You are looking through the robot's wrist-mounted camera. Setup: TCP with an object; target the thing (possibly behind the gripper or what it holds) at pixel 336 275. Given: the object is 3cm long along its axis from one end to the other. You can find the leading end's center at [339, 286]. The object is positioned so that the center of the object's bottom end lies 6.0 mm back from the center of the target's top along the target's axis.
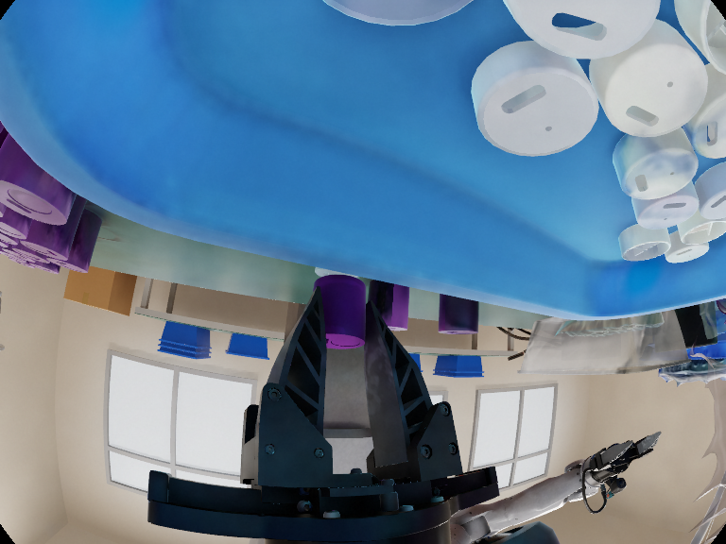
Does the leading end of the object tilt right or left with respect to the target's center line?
left
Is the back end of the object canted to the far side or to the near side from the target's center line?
near side
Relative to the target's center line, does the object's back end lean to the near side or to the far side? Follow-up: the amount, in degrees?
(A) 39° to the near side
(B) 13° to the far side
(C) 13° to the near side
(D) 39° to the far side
C
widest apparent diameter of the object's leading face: 52 px
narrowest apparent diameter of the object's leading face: 23 px
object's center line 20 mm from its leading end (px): [337, 322]
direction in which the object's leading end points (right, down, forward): [0.02, -0.88, 0.48]
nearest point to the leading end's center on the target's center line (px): [335, 285]
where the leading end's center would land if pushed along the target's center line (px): [341, 275]
